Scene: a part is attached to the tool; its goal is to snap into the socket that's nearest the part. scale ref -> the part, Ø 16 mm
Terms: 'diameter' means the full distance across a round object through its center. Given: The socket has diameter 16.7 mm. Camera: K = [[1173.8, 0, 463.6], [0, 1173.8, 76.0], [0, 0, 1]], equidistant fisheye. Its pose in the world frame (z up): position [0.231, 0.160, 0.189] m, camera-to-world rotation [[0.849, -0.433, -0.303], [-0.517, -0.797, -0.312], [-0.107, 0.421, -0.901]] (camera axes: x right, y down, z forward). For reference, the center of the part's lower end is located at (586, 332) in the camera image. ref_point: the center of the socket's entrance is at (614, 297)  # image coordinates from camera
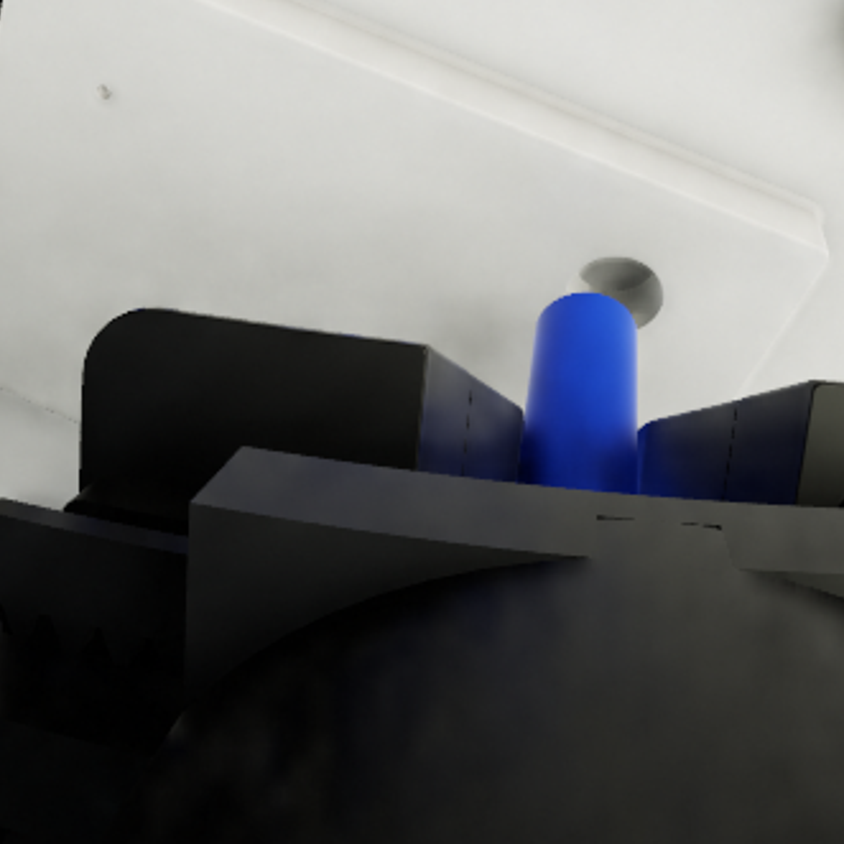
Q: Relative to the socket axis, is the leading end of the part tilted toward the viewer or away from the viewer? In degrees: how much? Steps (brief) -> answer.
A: If it were straight, the part would be seen about 37° from end-on
It's seen about 35° from end-on
Its back end leans 37 - 35 = 2° toward the viewer, so its leading end points away from the viewer
=> 2° away
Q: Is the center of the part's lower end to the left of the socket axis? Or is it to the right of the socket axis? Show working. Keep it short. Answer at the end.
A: Leading end at (586, 332), socket at (614, 297)
Gap along the axis ≈ 21.8 mm
Pushed straight in, it lands at (588, 256)
Its miss has a component of 27.0 px to the left
Scale that way ≈ 5.73 px/mm
Offset = 27.0 / 5.73 = 4.7 mm
=> left
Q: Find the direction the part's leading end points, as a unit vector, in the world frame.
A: [-0.01, -0.04, -1.00]
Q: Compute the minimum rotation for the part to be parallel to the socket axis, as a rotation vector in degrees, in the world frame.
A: [2, 0, 0]
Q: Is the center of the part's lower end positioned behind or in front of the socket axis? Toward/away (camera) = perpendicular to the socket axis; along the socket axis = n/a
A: in front
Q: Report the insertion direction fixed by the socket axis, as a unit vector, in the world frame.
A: [0.00, 0.00, -1.00]
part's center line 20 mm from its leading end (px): (581, 412)
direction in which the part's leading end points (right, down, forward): [0.12, -0.38, 0.92]
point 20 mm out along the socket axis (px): (614, 368)
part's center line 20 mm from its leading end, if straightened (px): (582, 416)
